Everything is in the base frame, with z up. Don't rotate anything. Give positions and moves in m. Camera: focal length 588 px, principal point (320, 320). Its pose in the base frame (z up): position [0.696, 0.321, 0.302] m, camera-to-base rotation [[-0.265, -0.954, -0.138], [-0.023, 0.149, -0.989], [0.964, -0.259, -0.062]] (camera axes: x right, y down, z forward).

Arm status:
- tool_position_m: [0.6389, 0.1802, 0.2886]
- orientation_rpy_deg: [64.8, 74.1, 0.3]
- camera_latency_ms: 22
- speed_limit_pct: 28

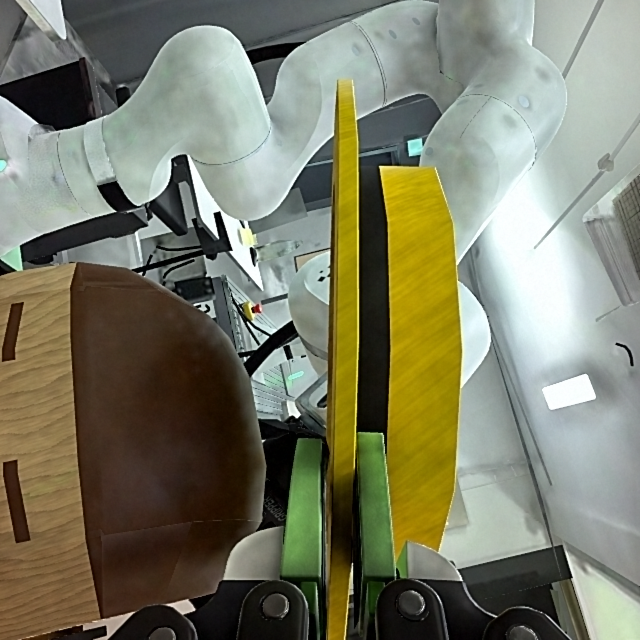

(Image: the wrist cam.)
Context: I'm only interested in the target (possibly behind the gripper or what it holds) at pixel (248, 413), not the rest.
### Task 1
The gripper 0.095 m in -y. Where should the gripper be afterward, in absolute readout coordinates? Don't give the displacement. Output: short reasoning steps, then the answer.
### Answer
Now at [0.6389, 0.1802, 0.2886]
Move by [0.0000, -0.0950, 0.0000]
x: 0.6389 + 0.0000 = 0.6389
y: 0.1802 - 0.0950 = 0.0852
z: 0.2886 + 0.0000 = 0.2886
So: [0.6389, 0.0852, 0.2886]
